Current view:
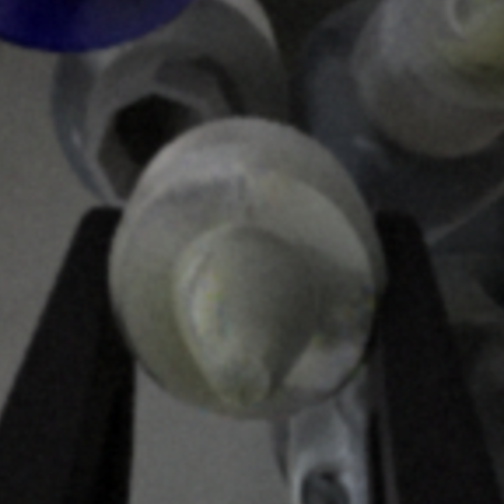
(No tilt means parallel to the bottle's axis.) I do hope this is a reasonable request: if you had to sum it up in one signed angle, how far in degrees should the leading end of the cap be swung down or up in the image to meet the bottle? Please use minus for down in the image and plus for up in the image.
+4.5°
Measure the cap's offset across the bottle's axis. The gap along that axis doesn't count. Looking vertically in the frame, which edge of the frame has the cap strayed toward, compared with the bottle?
The top edge
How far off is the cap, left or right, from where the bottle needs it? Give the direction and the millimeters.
11.5 mm right
